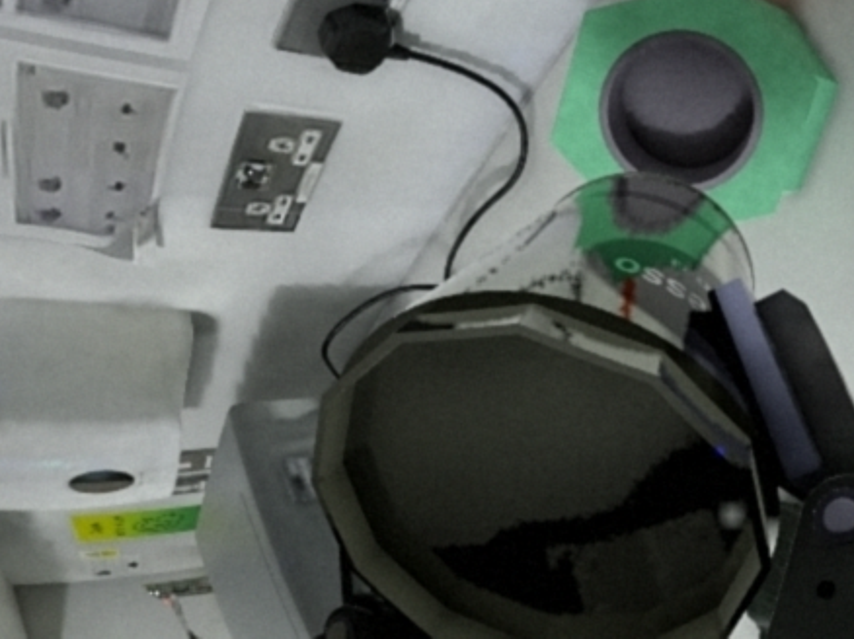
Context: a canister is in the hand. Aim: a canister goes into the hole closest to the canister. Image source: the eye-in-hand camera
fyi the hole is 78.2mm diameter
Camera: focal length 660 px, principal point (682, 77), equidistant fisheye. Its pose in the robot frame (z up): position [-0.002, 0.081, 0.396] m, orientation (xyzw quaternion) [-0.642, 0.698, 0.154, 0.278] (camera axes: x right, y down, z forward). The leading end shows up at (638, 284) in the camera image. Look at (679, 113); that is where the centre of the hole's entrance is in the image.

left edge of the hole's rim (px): (607, 112)
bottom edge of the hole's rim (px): (679, 185)
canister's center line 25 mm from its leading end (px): (627, 309)
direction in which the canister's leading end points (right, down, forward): [0.06, 0.01, 1.00]
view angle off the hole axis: 11 degrees
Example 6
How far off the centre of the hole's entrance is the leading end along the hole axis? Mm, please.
Can't tell exactly from nearly end-on: probably 119 to 155 mm. A look from the side would help.
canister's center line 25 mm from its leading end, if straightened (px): (623, 317)
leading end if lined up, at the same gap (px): (623, 183)
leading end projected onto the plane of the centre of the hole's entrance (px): (687, 176)
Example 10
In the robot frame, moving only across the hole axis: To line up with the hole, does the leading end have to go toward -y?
yes
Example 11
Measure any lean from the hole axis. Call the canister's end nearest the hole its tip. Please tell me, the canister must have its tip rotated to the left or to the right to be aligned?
To the right.
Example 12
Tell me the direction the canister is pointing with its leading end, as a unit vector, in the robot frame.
[0.18, 0.52, -0.84]
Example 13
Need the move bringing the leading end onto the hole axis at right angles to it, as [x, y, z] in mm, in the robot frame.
[32.9, -2.5, 9.5]
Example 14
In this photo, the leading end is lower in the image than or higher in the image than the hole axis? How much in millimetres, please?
lower, 34 mm
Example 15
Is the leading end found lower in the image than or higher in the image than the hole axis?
lower
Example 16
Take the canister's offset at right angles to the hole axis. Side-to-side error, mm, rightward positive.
4 mm
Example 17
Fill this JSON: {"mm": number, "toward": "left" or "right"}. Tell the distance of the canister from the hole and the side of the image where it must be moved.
{"mm": 4, "toward": "left"}
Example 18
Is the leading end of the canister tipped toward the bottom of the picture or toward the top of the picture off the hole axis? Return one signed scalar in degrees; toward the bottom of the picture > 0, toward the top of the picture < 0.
+6
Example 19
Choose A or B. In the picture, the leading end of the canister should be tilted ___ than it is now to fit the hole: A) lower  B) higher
B
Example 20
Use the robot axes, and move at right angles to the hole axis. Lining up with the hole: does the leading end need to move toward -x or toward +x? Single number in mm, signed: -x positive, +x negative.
-33
